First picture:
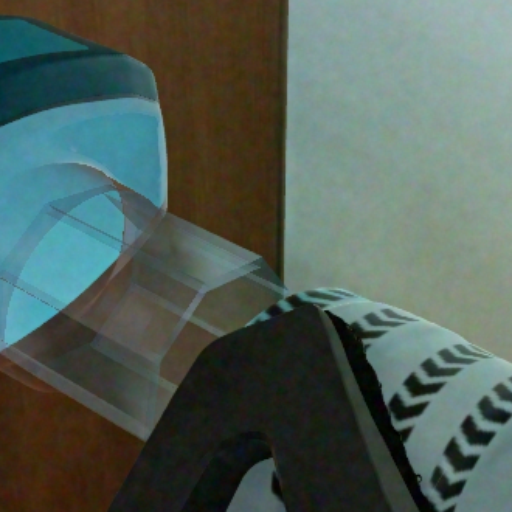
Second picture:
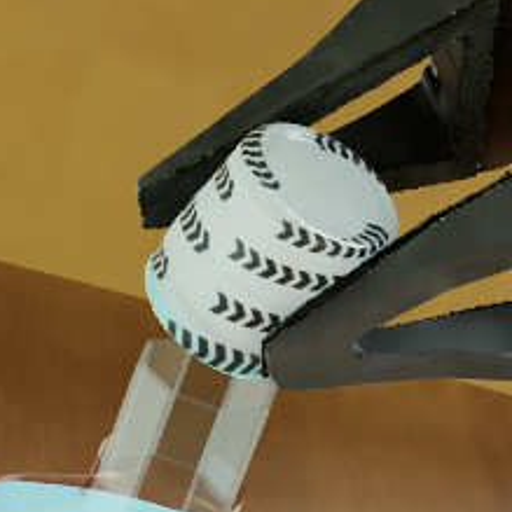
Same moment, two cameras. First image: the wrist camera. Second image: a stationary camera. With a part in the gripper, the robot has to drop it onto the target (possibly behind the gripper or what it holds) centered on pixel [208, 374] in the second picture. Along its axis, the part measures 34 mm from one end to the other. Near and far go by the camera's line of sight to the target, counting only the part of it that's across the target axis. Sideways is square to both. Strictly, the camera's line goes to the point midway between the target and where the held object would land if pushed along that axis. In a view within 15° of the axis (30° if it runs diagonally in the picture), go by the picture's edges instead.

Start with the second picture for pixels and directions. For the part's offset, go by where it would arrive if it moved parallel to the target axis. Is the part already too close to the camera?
No
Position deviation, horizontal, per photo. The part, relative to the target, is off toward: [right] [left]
Left
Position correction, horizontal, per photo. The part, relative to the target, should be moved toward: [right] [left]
Right
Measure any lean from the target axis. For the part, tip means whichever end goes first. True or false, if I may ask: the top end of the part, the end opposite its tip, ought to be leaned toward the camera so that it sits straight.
False
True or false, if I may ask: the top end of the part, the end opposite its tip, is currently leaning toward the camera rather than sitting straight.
True
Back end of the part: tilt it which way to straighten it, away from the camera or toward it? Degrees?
Away from the camera, 11.5°
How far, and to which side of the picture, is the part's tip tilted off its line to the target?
14.7° to the left
